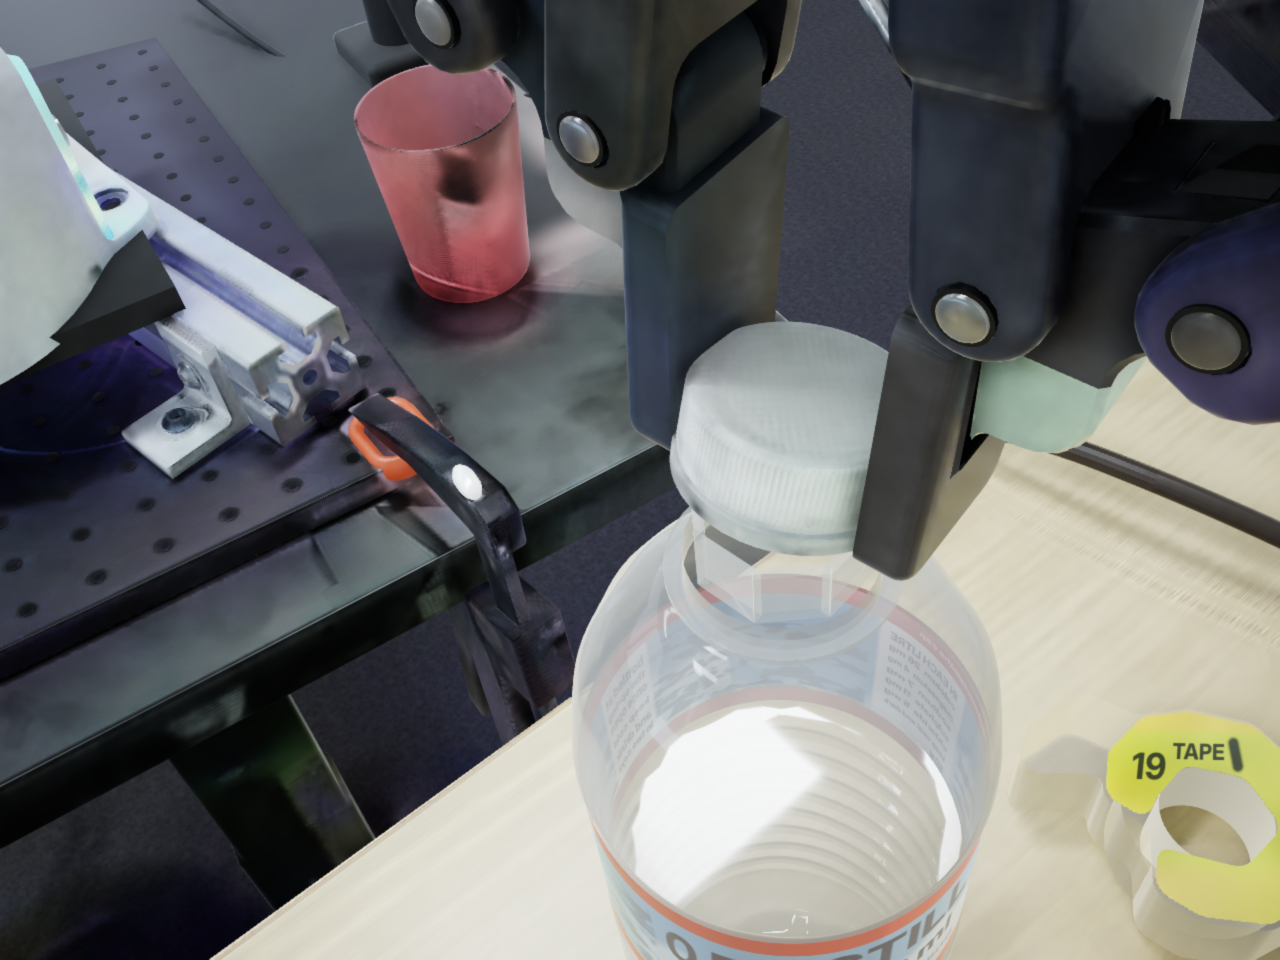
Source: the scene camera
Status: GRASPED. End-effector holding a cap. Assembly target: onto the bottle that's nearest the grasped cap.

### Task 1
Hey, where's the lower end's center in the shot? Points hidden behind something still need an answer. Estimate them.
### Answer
(790, 470)

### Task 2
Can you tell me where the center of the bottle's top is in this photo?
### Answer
(782, 504)

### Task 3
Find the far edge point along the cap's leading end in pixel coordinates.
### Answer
(788, 395)

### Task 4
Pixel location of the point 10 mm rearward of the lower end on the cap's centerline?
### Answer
(804, 404)

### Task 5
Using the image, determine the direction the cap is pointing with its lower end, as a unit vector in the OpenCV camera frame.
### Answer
[-0.08, 0.74, 0.67]

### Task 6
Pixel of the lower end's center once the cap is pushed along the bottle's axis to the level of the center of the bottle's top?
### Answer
(790, 496)

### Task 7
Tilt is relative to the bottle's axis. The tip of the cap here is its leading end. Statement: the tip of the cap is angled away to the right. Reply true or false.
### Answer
false

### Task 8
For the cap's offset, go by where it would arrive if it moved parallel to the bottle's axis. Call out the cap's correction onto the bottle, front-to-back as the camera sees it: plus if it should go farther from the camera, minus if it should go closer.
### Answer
-1 mm

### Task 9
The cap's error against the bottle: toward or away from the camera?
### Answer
Away

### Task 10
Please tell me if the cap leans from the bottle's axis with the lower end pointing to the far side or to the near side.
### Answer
Near side

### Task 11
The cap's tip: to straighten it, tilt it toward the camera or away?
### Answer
Away, by 7°.
